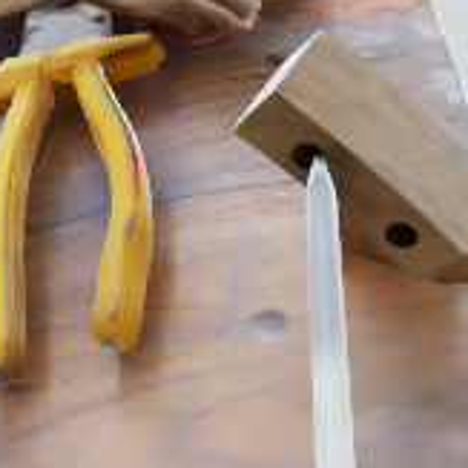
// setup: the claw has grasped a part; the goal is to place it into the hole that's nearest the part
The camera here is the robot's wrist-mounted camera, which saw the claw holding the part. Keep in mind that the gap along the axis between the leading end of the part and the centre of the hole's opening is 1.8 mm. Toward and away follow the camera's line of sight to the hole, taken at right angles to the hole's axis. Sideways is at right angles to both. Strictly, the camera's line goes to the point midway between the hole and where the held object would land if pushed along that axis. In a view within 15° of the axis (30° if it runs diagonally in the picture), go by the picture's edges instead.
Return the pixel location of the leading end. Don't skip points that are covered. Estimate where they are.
(318, 159)

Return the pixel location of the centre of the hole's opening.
(307, 156)

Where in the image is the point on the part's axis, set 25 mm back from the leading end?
(320, 238)

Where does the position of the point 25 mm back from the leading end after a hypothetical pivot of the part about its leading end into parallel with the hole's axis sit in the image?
(283, 224)

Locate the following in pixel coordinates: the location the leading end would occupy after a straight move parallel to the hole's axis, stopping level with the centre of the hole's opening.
(321, 155)

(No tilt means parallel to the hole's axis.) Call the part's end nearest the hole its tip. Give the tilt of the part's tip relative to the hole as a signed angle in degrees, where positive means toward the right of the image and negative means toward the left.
-16°

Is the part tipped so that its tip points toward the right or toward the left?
Its tip points toward the left.

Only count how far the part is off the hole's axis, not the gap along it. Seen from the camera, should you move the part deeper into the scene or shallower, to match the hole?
Deeper

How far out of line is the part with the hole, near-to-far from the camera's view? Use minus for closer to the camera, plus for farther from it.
-1.6 mm

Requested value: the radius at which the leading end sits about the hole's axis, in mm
2.7 mm
